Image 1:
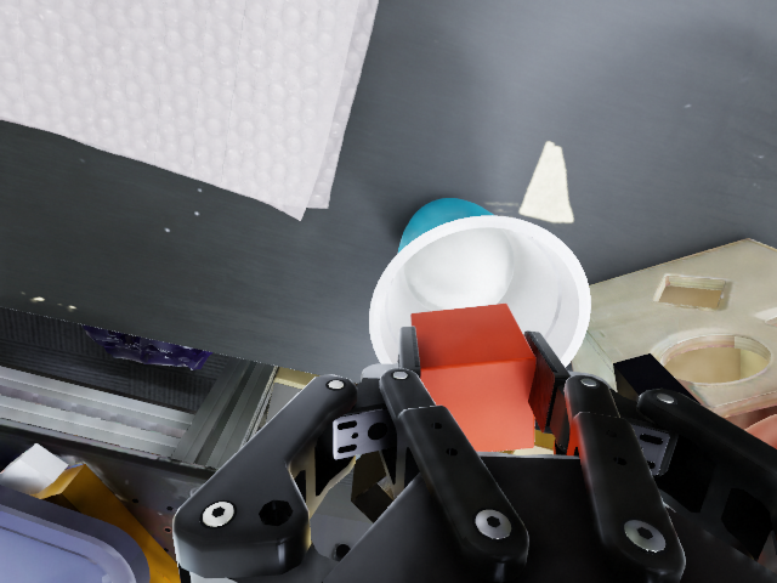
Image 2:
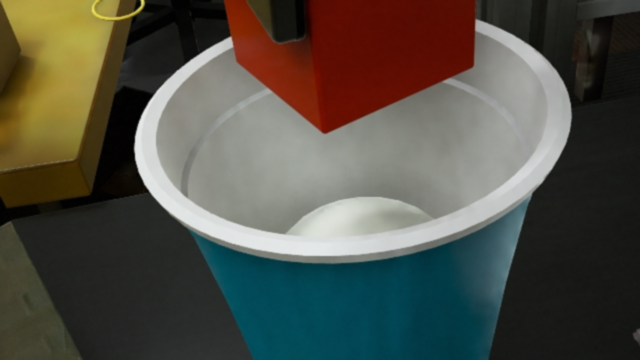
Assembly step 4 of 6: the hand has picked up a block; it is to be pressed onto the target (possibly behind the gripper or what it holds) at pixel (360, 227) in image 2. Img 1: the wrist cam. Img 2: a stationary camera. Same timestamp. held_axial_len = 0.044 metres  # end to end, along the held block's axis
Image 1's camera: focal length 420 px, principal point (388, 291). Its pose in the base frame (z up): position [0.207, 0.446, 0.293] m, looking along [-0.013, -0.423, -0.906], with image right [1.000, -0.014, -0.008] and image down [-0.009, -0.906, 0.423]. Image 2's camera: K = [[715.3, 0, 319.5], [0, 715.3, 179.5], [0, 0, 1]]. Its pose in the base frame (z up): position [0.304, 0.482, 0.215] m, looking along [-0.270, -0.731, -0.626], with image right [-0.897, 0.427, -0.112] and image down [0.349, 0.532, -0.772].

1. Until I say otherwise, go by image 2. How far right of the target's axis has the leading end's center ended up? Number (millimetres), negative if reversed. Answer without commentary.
1.8

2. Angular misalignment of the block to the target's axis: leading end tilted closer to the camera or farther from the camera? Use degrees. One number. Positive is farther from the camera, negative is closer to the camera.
0

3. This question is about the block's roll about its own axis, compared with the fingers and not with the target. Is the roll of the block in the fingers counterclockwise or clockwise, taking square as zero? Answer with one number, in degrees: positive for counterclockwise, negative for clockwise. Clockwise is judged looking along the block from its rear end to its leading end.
10

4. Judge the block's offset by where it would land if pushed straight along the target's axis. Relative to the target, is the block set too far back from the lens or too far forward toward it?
Too far back from the lens, 15.5 mm.

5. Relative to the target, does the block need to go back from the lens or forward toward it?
Forward toward the lens, 15.5 mm.
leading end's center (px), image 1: (461, 348)
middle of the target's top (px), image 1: (466, 286)
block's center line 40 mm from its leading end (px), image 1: (475, 404)
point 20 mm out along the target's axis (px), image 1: (472, 302)
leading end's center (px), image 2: (350, 65)
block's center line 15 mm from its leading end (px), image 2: (345, 10)
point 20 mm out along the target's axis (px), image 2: (354, 170)
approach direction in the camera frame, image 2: [0.11, 0.77, 0.63]
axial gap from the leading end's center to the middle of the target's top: 41.3 mm
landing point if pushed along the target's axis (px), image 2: (362, 190)
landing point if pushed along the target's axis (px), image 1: (450, 308)
